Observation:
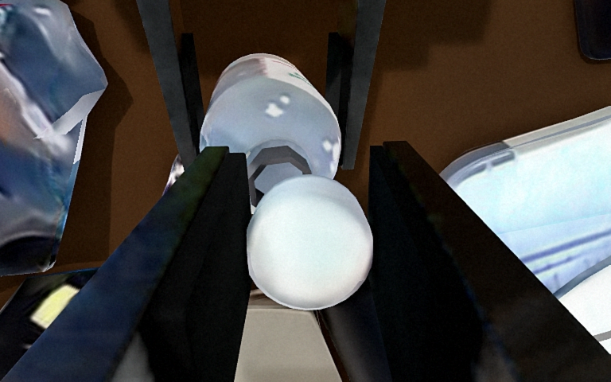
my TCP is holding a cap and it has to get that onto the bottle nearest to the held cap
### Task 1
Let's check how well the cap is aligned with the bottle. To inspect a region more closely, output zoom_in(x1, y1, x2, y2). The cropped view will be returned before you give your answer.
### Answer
zoom_in(200, 100, 410, 310)
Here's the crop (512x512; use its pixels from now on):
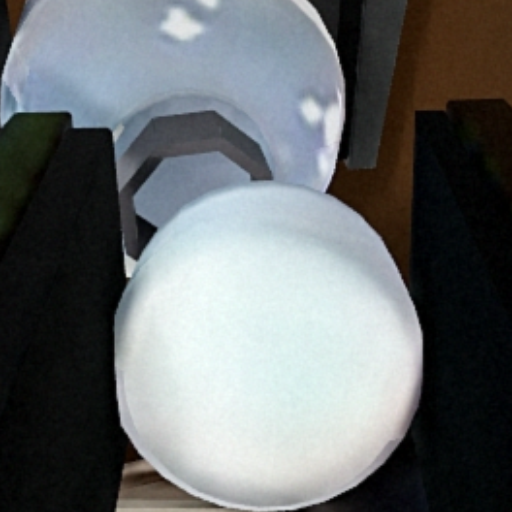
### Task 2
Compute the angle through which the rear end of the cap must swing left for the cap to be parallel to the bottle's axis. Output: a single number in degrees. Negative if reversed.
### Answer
-6
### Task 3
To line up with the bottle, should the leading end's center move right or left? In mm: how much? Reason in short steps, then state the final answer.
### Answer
Leading end at [265, 316], bottle at [199, 215]
Gap along the axis ≈ 26.5 mm
Pushed straight on, it lands at [226, 190]
Its miss has a component of 33.1 px right
Scale that way ≈ 9.75 px/mm
Offset = 33.1 / 9.75 = 3.4 mm
Answer: Left, 3.4 mm
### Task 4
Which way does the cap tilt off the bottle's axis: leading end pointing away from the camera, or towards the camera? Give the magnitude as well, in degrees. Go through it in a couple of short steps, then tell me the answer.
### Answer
If it were straight, the cap would be seen about 30° from end-on
It's seen about 18° from end-on
Its rear end leans 30 - 18 = 12° towards the camera, so its leading end points away from the camera
Answer: Away, 12°
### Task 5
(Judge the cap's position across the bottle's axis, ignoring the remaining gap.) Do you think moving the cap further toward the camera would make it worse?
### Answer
Yes
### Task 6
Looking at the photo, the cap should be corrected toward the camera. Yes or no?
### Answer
No
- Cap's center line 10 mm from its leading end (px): [265, 361]
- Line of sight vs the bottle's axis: 24°
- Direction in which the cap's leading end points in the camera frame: [0.01, -0.23, 0.97]
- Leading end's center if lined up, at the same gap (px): [230, 347]
